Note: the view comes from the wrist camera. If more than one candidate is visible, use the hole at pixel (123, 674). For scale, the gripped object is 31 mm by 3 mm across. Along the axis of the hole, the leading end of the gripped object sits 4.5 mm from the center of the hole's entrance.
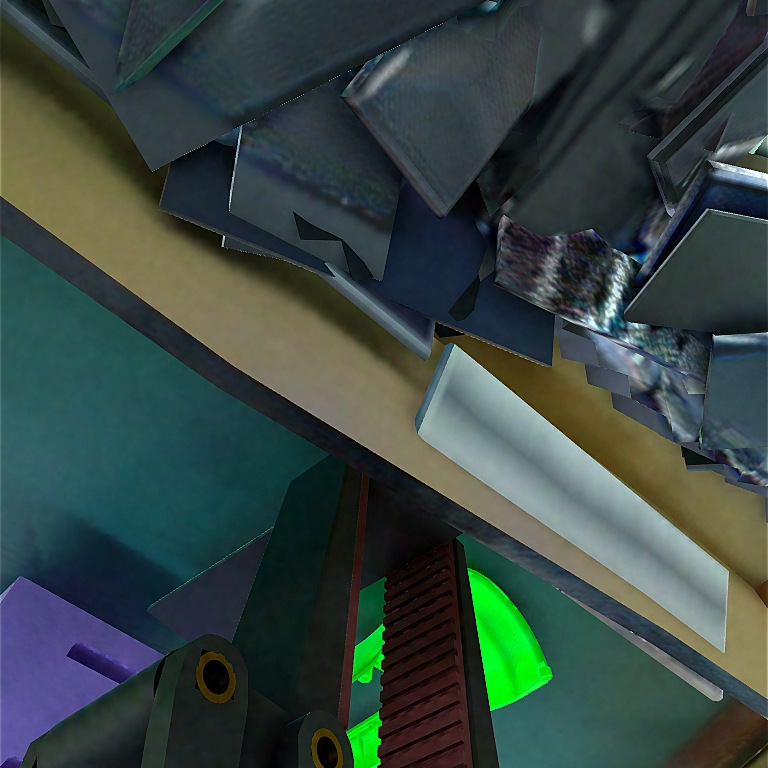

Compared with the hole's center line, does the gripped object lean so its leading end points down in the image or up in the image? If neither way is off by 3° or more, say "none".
none
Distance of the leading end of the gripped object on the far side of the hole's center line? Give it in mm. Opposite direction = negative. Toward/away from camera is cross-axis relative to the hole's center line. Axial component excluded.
19.6
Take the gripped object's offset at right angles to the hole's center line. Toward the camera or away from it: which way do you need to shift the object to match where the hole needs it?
Toward
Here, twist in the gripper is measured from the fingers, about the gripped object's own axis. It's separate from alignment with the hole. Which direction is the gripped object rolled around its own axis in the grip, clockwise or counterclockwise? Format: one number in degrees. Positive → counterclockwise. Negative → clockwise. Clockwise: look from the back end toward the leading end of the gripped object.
-0.8
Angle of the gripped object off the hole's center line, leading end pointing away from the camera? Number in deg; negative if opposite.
-13.3
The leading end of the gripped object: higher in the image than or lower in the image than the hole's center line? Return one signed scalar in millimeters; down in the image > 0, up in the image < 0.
-0.4
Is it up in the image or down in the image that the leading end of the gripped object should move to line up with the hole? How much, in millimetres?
0.4 mm down
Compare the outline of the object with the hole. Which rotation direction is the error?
Clockwise
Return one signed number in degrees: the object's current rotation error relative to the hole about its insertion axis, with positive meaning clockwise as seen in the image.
2.1
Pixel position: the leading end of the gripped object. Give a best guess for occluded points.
(187, 635)
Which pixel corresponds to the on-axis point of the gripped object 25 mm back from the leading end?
(244, 601)
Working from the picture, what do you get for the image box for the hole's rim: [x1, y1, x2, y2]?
[66, 642, 173, 706]
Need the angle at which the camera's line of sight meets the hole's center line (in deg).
26.1
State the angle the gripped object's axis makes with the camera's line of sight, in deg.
44.7
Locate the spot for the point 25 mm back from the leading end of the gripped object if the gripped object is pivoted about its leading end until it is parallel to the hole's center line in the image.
(230, 609)
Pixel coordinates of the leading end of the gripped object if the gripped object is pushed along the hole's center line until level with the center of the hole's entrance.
(180, 640)
